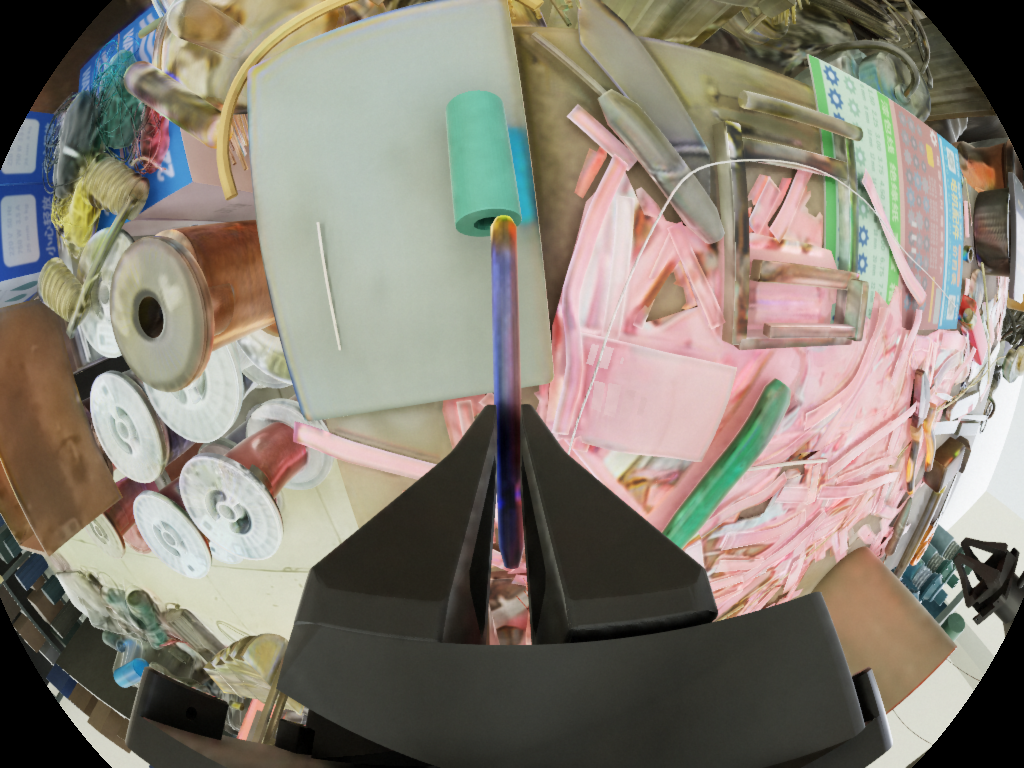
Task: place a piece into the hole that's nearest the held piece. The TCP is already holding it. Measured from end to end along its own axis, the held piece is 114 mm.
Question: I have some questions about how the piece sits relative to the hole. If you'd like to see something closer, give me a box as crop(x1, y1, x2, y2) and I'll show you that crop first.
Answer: crop(430, 150, 580, 300)
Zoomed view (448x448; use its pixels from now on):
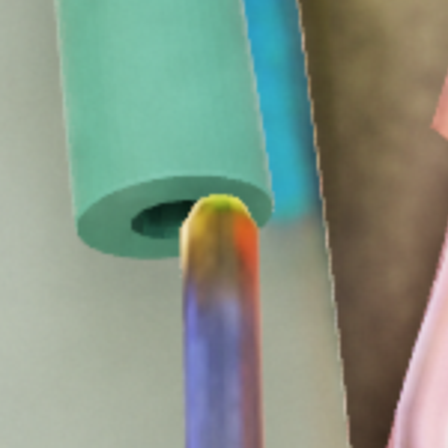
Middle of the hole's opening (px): (175, 220)
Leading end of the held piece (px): (218, 205)
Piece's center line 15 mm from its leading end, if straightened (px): (235, 330)
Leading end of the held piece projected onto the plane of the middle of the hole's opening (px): (217, 197)
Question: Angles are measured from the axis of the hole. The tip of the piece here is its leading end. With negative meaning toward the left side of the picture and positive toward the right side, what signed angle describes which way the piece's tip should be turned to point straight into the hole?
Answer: -6°
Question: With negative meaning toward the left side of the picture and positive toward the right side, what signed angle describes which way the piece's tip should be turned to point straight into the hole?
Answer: -6°
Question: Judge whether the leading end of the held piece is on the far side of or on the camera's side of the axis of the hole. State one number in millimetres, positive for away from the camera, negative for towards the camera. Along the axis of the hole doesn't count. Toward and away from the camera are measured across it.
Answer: -4.5
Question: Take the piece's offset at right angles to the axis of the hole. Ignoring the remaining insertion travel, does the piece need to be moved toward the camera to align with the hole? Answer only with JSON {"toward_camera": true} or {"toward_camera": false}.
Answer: {"toward_camera": false}
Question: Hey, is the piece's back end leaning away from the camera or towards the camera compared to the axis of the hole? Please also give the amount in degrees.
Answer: 1 deg away
